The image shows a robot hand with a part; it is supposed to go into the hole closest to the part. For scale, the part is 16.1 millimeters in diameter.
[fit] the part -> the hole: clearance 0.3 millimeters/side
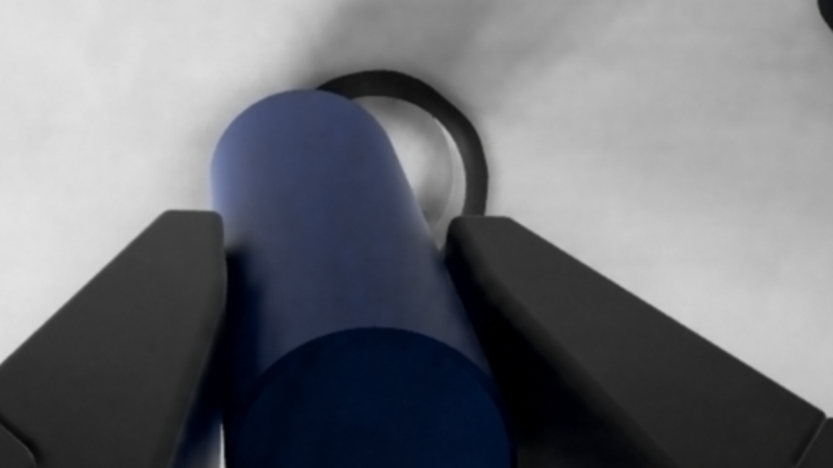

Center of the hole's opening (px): (373, 189)
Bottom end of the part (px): (303, 178)
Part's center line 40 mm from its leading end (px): (353, 389)
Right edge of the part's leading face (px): (398, 178)
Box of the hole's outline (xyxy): [280, 96, 467, 281]
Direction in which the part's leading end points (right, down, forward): [0.01, -0.24, 0.97]
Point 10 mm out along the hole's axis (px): (390, 211)
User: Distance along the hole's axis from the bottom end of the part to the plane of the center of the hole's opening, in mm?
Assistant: Hard to tell when looking along the axis: probably 0 to 16 mm. A side view would help.
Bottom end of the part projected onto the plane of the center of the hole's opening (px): (294, 161)
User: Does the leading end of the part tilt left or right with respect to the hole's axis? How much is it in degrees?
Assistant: Right, 1°
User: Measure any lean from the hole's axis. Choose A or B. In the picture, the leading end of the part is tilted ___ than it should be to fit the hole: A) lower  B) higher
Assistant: B
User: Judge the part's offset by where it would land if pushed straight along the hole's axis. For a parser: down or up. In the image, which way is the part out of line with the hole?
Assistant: up
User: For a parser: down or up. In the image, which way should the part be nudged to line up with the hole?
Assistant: down
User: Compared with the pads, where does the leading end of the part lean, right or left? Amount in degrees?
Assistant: 0°
